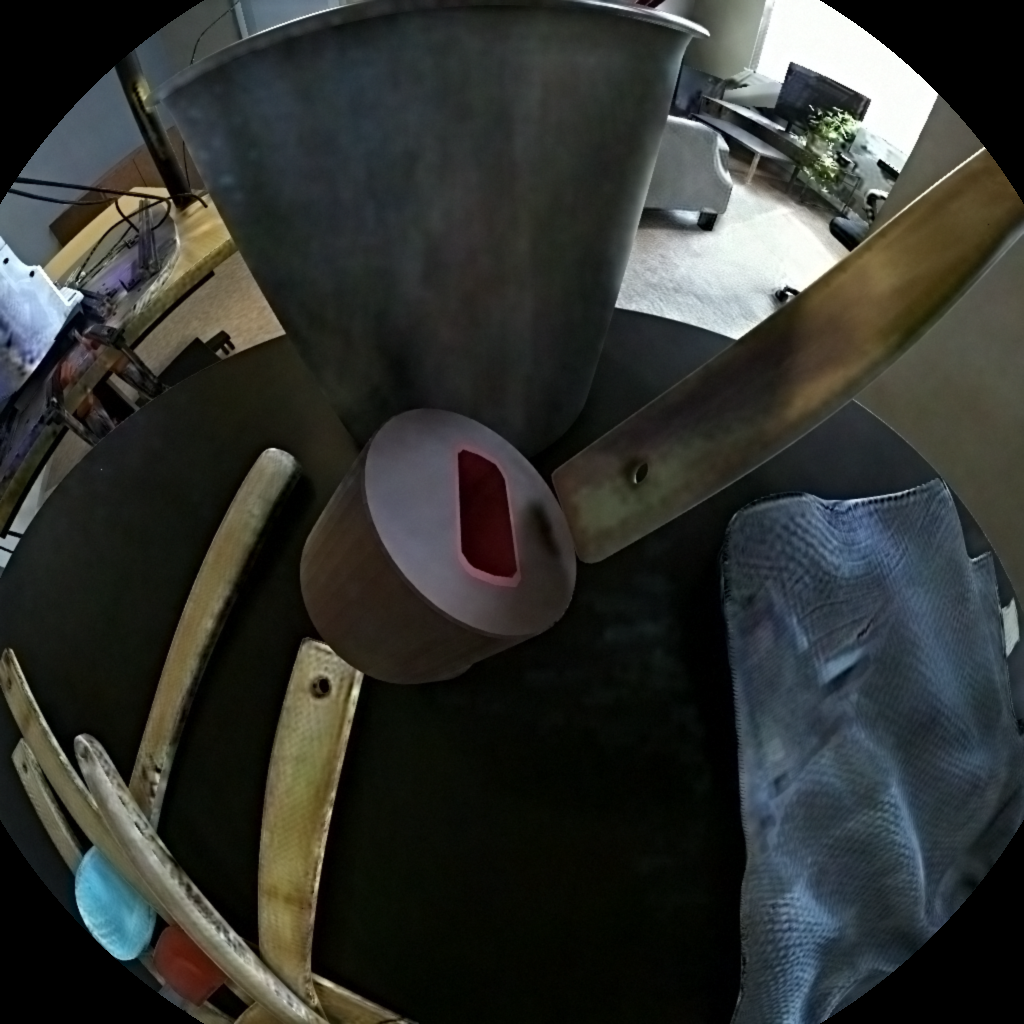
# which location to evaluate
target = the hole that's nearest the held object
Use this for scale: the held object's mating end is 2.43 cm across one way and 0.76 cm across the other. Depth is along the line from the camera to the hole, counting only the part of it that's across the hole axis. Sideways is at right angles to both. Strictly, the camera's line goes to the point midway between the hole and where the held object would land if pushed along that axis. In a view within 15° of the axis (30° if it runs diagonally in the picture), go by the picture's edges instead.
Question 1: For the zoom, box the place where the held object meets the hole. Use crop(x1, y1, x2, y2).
crop(260, 130, 880, 750)
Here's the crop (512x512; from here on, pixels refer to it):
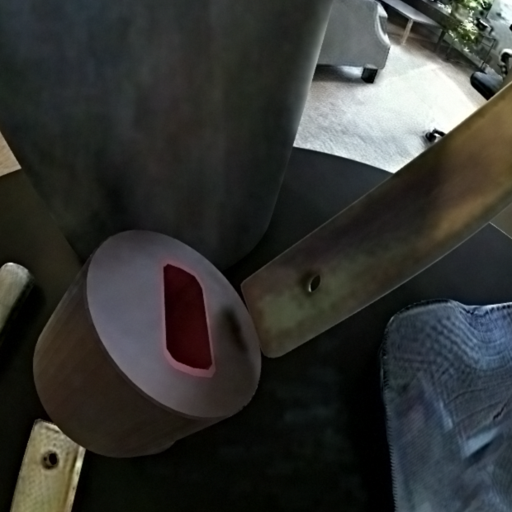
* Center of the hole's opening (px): (186, 313)

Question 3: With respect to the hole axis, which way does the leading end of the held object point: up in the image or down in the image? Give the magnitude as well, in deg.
0 degrees
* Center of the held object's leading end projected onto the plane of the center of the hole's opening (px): (242, 330)
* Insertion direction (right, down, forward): [-0.64, 0.50, 0.58]

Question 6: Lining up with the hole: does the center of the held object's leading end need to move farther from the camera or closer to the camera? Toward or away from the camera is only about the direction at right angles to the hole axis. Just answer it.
Closer

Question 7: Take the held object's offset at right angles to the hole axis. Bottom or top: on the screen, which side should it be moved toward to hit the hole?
top

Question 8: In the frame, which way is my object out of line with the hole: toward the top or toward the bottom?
bottom
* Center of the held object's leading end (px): (256, 321)

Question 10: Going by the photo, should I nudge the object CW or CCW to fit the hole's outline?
Nudge it 10° CW.
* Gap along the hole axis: 5.2 mm
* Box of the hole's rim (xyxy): [163, 264, 211, 369]
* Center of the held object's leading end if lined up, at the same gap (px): (199, 302)
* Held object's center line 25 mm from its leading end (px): (329, 270)
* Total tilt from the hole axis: 0 degrees
